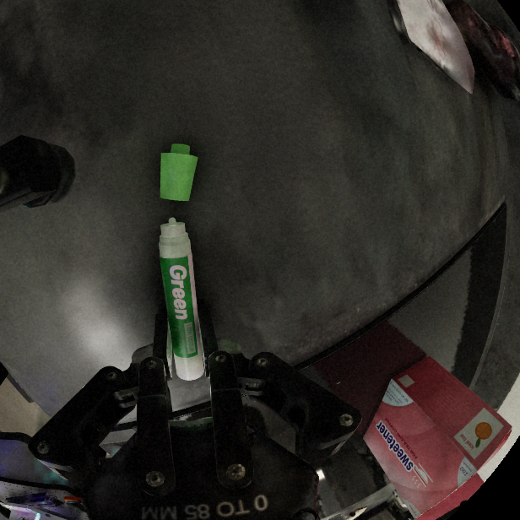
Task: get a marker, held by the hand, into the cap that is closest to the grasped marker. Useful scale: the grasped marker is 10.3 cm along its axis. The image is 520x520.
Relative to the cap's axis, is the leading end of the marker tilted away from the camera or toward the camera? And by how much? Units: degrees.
Away, 2°

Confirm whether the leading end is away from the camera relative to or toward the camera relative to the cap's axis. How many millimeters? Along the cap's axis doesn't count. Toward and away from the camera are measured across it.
Unclear from this view: probably between 11 mm toward and 13 mm away. A closer look or another angle would help.
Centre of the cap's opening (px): [174, 198]
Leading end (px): [171, 217]
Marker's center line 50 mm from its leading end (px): [181, 303]
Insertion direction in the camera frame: [0.12, -0.97, -0.21]
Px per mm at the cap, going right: 1.9
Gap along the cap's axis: 10 mm
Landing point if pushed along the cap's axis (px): [173, 198]
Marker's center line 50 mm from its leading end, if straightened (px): [163, 302]
